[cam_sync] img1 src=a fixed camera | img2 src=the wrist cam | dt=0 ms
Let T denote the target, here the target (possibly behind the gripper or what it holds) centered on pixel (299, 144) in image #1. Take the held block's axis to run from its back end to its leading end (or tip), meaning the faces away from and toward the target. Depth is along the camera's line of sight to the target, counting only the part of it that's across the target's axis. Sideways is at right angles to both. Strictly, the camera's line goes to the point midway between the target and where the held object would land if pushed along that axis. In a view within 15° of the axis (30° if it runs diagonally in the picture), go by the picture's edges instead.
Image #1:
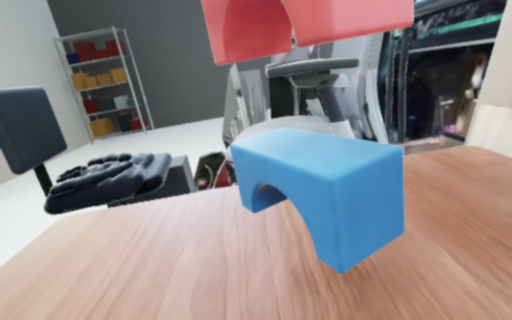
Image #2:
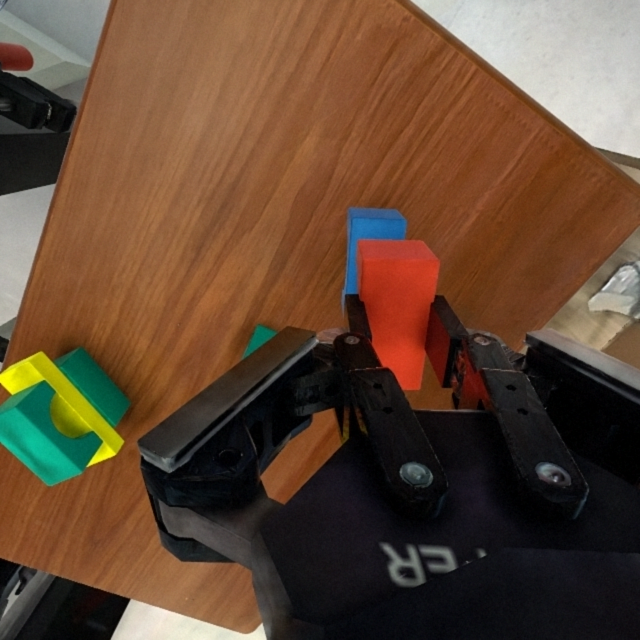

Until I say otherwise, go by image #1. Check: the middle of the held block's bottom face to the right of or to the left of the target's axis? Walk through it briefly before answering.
Leading end at (294, 50), target at (299, 144)
Gap along the axis ≈ 31.0 mm
Pushed straight on, it lands at (306, 144)
Its miss has a component of 6.8 px right
Scale that way ≈ 2.91 px/mm
Offset = 6.8 / 2.91 = 2.3 mm
Final answer: right
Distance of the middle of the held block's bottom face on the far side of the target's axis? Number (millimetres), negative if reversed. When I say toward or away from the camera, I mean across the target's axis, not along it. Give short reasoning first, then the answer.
Image #1: leading end at (294, 50), target at (299, 144)
Image #2: leading end at (384, 301), target at (373, 274)
Let g be the gap along the axis, d the offset away from image #1's camera, and s the offset to the right in image #1
s ≈ 2.3 mm
In image #1 it looks 29.4 mm out along the axis: 0.96 g + 0.28 d = 29.4
In image #2 it looks 0.2 mm across the axis (right is positive): 0.88 d + 0.48 s = 0.2
Solving: g = 30.9 mm, d = -1.0 mm
Final answer: -1.0
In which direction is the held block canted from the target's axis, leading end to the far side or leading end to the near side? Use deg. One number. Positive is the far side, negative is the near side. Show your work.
If it were straight, the held block would be seen about 91° from end-on
It's seen about 91° from end-on
Its back end leans 91 - 91 = 0°
Final answer: 0
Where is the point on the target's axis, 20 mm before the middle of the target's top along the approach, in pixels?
(292, 86)
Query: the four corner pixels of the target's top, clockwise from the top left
(227, 143), (283, 126), (406, 144), (331, 178)
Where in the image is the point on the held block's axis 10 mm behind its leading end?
(289, 15)
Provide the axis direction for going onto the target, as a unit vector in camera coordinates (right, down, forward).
[0.18, 0.93, 0.31]
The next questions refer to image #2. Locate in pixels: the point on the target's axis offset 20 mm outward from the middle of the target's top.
(378, 288)
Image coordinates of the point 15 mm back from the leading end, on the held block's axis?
(388, 315)
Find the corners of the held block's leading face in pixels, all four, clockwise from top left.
(356, 238), (423, 239), (407, 356), (349, 355)
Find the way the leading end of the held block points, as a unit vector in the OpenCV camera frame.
[0.01, -0.44, 0.90]
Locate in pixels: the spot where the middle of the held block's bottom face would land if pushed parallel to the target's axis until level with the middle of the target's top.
(375, 278)
